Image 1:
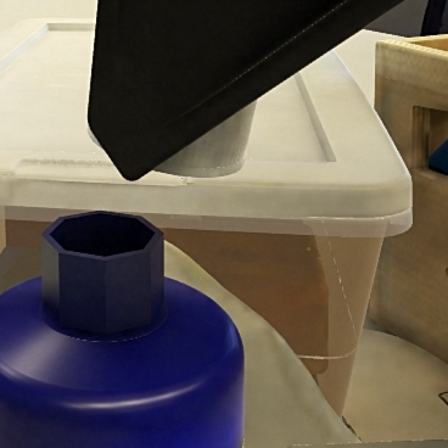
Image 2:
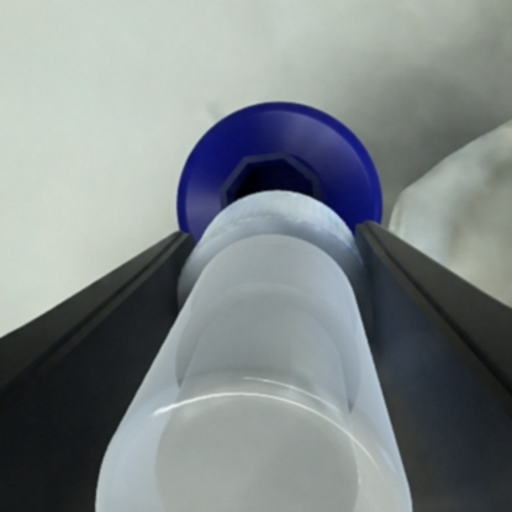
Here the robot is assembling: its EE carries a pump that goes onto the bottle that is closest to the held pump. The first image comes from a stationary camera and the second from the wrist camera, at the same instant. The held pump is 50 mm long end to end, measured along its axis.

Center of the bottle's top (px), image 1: (102, 233)
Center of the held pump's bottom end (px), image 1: (165, 143)
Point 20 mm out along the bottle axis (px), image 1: (100, 126)
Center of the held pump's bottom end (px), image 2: (277, 272)
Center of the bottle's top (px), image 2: (270, 204)
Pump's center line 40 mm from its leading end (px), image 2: (260, 429)
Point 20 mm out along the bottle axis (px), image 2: (260, 205)
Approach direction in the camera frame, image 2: [0.10, 0.09, 0.99]
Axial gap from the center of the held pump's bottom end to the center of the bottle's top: 18 mm
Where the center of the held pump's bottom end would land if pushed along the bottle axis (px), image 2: (283, 260)
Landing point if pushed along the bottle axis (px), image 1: (165, 240)

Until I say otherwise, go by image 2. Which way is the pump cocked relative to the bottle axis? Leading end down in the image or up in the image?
Up

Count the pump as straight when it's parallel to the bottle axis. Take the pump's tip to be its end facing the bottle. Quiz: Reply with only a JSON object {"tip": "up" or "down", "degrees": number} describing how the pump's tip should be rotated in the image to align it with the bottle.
{"tip": "down", "degrees": 11}

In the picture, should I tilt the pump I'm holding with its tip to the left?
No

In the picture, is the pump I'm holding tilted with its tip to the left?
Yes

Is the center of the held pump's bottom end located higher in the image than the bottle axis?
No

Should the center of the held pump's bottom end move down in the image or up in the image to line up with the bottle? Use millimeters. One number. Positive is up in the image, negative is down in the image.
+11
